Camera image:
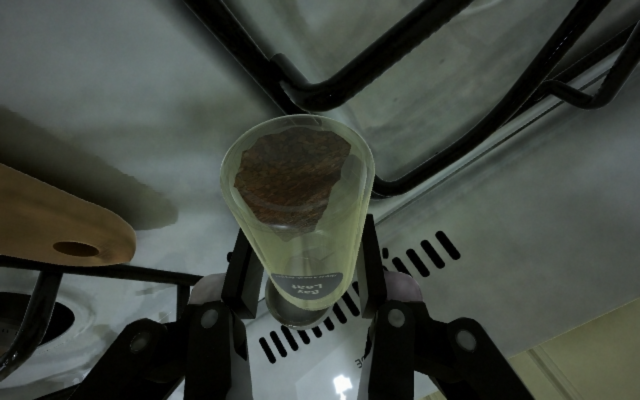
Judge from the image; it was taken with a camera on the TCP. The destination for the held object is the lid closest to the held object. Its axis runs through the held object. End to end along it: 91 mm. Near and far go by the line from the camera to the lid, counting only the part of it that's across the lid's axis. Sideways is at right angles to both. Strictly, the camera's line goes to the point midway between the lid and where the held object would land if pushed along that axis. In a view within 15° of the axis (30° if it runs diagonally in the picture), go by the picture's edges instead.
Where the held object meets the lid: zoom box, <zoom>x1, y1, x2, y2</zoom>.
<zoom>150, 90, 430, 370</zoom>
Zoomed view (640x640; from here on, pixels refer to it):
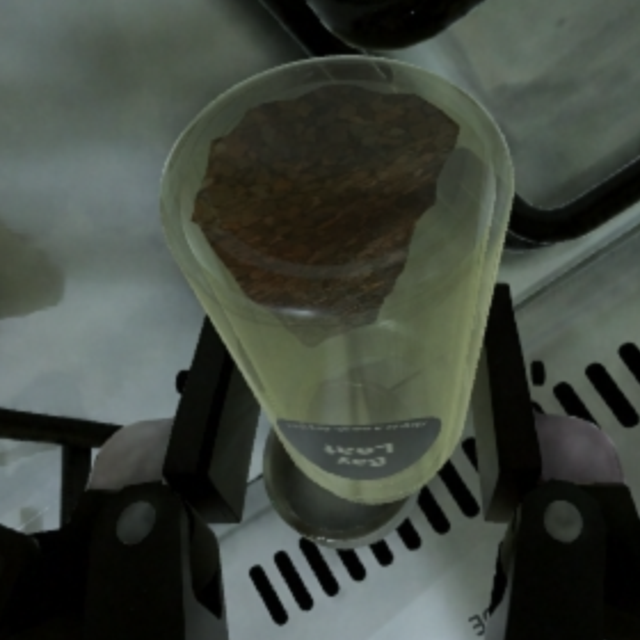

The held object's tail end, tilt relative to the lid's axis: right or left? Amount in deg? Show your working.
Leading end at x=375, y=422
50 mm back along its center line: x=359, y=324
If it were straight, that would be at x=336, y=327
The difference has a component of 21.9 px right
At about 5.74 px/mm, that's 21.9 / 5.74 = 3.8 mm
Its tail end leans asin(3.8 / 50) = 4° that way, so its leading end points left
Final answer: Right, 4 deg
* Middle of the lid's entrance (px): x=340, y=452
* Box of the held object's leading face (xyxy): [297, 351, 452, 503]
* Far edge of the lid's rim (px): x=311, y=393
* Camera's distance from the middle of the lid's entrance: 16.5 cm
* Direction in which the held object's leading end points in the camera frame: [0.04, 0.58, 0.81]
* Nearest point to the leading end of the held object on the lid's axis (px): x=327, y=432
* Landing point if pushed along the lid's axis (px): x=383, y=442
